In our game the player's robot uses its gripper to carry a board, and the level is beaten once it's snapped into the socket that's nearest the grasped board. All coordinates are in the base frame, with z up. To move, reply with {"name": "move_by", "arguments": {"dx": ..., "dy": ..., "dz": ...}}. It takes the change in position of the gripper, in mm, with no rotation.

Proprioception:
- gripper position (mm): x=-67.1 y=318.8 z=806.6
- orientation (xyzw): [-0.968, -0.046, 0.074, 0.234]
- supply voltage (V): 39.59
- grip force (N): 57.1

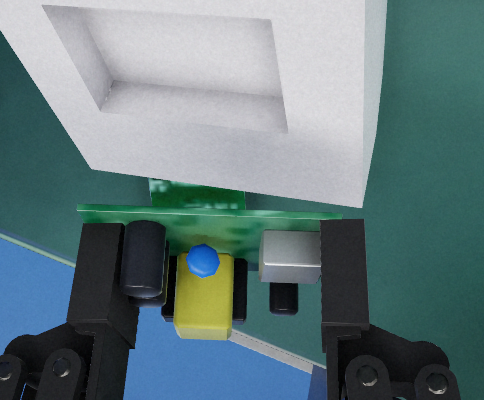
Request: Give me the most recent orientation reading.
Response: [-0.968, -0.046, 0.074, 0.234]

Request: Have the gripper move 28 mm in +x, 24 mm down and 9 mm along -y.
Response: {"name": "move_by", "arguments": {"dx": 28.0, "dy": -9.0, "dz": -24.0}}
